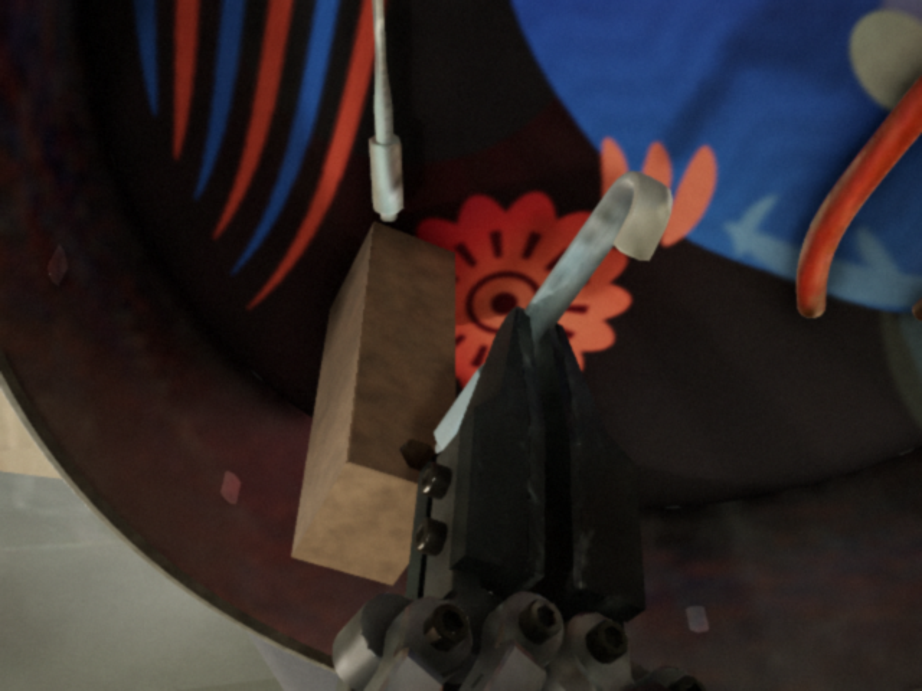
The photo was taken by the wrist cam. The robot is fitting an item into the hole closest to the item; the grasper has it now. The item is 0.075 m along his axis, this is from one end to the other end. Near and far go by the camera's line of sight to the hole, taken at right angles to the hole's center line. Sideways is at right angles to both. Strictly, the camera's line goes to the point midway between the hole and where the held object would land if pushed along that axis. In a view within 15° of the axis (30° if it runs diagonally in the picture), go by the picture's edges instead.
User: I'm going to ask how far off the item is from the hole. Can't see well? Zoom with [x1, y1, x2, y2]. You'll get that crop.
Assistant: [340, 390, 490, 540]
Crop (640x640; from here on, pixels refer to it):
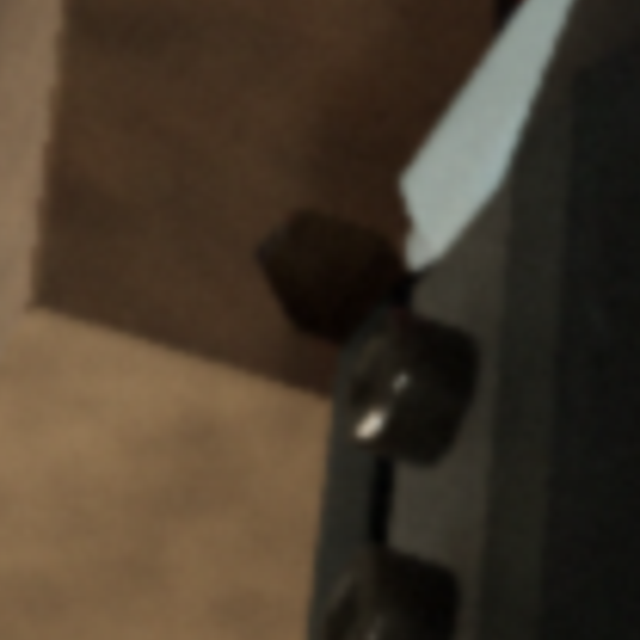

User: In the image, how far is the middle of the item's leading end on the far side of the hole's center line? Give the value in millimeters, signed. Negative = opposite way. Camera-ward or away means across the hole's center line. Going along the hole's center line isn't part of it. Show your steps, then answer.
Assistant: Leading end at (441, 267), hole at (340, 281)
Gap along the axis ≈ 8.8 mm
Pushed straight in, it lands at (366, 379)
Its miss has a component of 67.2 px closer to the camera
Scale that way ≈ 13.62 px/mm
Offset = 67.2 / 13.62 = 4.9 mm
Answer: -4.9

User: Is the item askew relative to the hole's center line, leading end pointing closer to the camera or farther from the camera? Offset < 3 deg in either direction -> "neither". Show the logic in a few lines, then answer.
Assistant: Leading end at (441, 267)
10 mm back along its center line: (537, 135)
If it were straight, that would be at (531, 134)
The difference has a component of 2.3 px farther from the camera
At about 13.42 px/mm, that's 2.3 / 13.42 = 0.2 mm
Its tail end leans asin(0.2 / 10) = 1° that way, so its leading end points closer to the camera
Answer: neither

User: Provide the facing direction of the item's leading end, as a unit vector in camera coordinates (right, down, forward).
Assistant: [-0.46, 0.68, 0.57]
